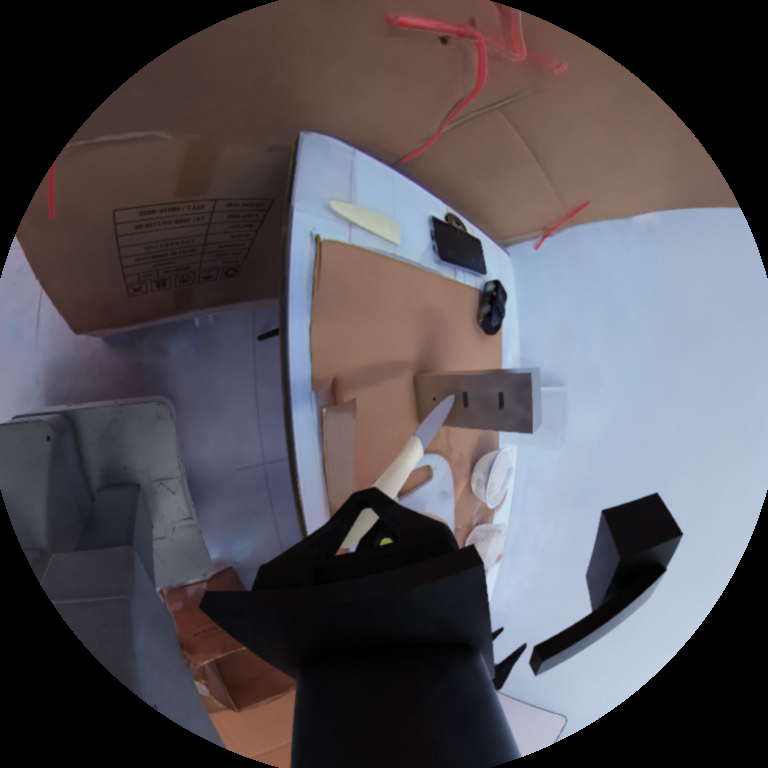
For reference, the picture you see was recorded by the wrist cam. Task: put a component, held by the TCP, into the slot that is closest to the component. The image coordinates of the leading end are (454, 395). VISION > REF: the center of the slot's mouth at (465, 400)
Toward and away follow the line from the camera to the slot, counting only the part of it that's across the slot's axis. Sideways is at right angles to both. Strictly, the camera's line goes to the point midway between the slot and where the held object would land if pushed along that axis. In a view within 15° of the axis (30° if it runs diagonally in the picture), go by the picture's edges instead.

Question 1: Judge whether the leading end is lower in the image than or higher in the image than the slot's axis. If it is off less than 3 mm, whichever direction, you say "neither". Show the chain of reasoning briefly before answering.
Leading end at (454, 395), slot at (465, 400)
Gap along the axis ≈ 8.4 mm
Pushed straight in, it lands at (458, 393)
Its miss has a component of 8.8 px toward the top of the picture
Scale that way ≈ 0.92 px/mm
Offset = 8.8 / 0.92 = 9.6 mm
So: Higher

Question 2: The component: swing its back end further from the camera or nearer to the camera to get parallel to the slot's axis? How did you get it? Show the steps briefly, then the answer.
Leading end at (454, 395)
50 mm back along its center line: (439, 416)
If it were straight, that would be at (426, 407)
The difference has a component of 6.6 px nearer to the camera
At about 0.84 px/mm, that's 6.6 / 0.84 = 7.9 mm
Its back end leans asin(7.9 / 50) = 9° that way, so its leading end points further from the camera
So: Further

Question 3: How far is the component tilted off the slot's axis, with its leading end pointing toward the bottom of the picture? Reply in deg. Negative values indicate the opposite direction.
-14

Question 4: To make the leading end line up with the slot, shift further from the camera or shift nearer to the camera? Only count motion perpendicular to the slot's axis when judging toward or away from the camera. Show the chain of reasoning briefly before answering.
Leading end at (454, 395), slot at (465, 400)
Gap along the axis ≈ 8.4 mm
Pushed straight in, it lands at (458, 393)
Its miss has a component of 4.1 px further from the camera
Scale that way ≈ 0.77 px/mm
Offset = 4.1 / 0.77 = 5.3 mm
So: Nearer
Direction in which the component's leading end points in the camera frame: [0.49, -0.34, 0.80]
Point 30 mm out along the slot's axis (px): (451, 407)
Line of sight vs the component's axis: 28 degrees
